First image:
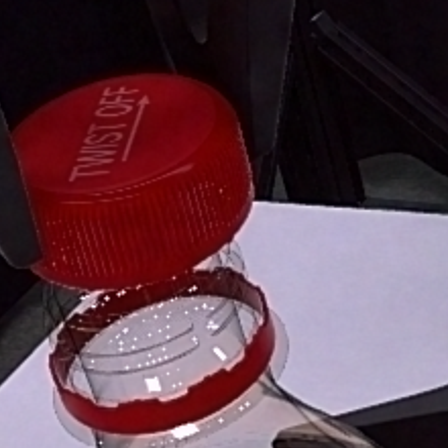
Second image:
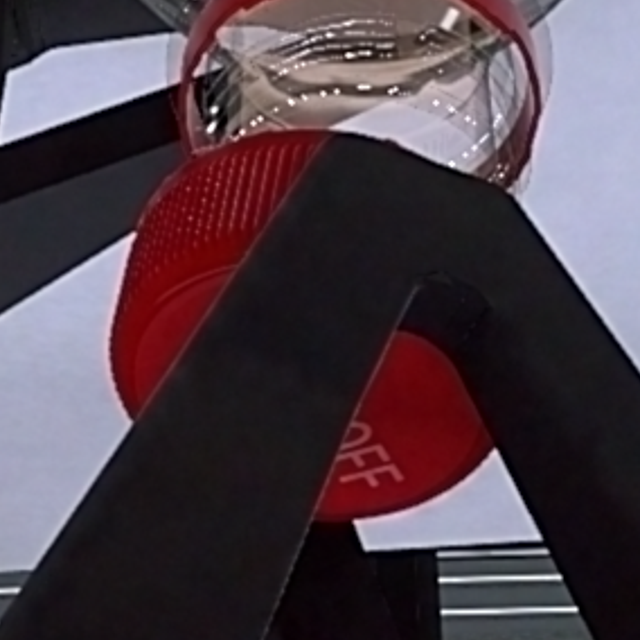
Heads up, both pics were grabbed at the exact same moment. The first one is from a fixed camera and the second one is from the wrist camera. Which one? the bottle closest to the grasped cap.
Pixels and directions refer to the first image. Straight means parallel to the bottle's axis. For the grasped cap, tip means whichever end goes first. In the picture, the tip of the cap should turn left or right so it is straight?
right

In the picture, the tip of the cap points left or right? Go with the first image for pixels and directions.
left

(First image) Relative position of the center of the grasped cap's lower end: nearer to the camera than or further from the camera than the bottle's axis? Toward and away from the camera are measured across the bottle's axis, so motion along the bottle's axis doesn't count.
nearer

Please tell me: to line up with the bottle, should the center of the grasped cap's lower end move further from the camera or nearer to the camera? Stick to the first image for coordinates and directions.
further

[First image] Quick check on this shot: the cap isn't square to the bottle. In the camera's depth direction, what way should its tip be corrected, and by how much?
Toward the camera, 7°

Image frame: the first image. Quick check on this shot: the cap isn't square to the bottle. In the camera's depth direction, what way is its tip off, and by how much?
Away from the camera, 7°
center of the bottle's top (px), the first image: (132,261)
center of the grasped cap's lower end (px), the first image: (136,215)
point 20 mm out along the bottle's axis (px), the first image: (83,124)
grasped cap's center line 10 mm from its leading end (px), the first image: (116,148)
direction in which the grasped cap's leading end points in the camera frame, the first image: [0.21, 0.80, 0.56]
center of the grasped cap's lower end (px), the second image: (326,278)
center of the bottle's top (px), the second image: (362,209)
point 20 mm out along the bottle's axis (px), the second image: (367,401)
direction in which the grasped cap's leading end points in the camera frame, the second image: [0.14, -0.64, 0.76]
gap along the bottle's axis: 7 mm
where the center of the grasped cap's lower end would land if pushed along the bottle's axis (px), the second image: (325,216)
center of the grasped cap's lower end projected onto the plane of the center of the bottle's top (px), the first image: (152,261)

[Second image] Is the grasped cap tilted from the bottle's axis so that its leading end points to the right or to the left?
right
